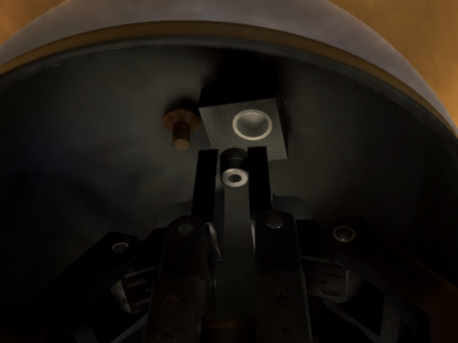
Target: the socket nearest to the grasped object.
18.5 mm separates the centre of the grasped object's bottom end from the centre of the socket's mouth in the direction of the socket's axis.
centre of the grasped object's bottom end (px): (234, 157)
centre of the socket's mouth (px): (252, 125)
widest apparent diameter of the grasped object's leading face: 30 px
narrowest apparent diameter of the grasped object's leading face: 20 px
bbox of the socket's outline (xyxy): [236, 112, 268, 137]
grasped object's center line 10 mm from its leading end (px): (234, 178)
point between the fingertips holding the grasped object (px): (236, 170)
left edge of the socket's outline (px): (236, 123)
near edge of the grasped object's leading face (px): (235, 146)
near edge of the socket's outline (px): (253, 112)
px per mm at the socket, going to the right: 2.6
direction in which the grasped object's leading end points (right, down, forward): [0.00, -0.76, 0.65]
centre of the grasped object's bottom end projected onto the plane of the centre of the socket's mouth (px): (238, 125)
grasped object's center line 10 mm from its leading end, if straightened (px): (232, 176)

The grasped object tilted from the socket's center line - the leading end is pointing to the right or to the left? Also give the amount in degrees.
5° left

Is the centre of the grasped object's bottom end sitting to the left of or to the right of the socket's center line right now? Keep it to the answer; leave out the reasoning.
left

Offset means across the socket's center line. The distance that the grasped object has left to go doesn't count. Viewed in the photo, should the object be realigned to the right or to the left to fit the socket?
Right
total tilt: 6°
